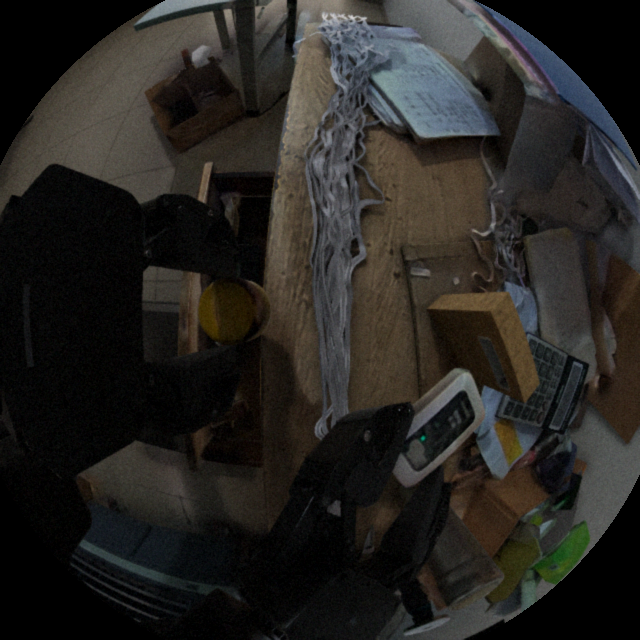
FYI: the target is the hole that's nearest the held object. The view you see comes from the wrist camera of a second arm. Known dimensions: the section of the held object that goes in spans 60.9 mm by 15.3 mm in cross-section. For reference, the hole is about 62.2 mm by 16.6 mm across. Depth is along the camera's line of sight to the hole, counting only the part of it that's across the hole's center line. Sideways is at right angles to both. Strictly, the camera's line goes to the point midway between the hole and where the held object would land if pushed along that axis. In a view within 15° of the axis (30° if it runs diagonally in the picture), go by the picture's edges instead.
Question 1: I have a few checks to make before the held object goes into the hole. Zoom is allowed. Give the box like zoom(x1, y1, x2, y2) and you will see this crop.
zoom(360, 300, 550, 490)
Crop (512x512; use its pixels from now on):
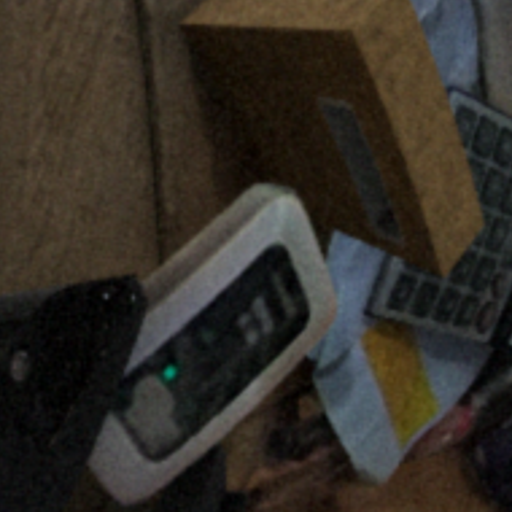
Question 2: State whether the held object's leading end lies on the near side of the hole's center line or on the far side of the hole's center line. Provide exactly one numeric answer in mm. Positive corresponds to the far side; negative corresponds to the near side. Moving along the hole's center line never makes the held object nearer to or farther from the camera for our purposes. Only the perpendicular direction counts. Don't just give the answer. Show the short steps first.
Leading end at [308, 244], hole at [365, 175]
Gap along the axis ≈ 34.6 mm
Pushed straight in, it lands at [372, 174]
Its miss has a component of 6.2 px to the near side
Scale that way ≈ 1.3 px/mm
Offset = 6.2 / 1.3 = 4.8 mm
=> -4.8
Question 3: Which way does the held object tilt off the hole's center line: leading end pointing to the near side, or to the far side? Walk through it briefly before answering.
If it were straight, the held object would be seen about 71° from end-on
It's seen about 62° from end-on
Its tail end leans 71 - 62 = 9° to the near side, so its leading end points to the far side
=> Far side
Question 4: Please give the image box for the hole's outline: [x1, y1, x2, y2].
[319, 102, 404, 242]
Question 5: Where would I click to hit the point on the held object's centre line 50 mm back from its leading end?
[201, 349]
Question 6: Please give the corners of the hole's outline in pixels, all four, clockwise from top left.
[319, 102], [352, 109], [404, 242], [374, 229]
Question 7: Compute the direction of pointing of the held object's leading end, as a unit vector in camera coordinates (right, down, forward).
[0.83, -0.54, 0.16]
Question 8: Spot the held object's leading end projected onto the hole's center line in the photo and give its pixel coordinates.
[301, 244]
